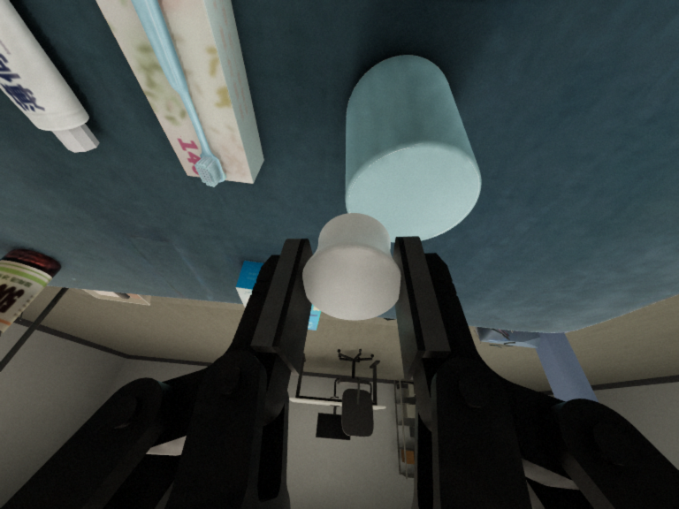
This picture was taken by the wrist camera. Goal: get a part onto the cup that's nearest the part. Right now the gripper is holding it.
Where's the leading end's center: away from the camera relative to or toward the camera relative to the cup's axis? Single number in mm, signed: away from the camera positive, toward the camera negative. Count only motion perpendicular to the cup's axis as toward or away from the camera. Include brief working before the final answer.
Leading end at [353, 246], cup at [409, 203]
Gap along the axis ≈ 44.1 mm
Pushed straight on, it lands at [357, 177]
Its miss has a component of 32.6 px toward the camera
Scale that way ≈ 1.53 px/mm
Offset = 32.6 / 1.53 = 21.3 mm
So: -21.3

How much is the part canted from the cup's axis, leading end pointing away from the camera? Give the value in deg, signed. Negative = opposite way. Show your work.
If it were straight, the part would be seen about 52° from end-on
It's seen about 34° from end-on
Its tail end leans 52 - 34 = 18° toward the camera, so its leading end points away from the camera
So: 18

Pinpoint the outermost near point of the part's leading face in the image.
[347, 213]

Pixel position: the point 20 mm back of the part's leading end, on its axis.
[351, 281]

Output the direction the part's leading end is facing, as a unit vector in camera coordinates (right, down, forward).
[0.09, -0.58, 0.81]

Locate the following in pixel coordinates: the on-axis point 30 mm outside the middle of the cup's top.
[415, 246]

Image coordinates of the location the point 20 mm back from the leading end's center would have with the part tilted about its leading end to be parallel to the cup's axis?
[351, 293]
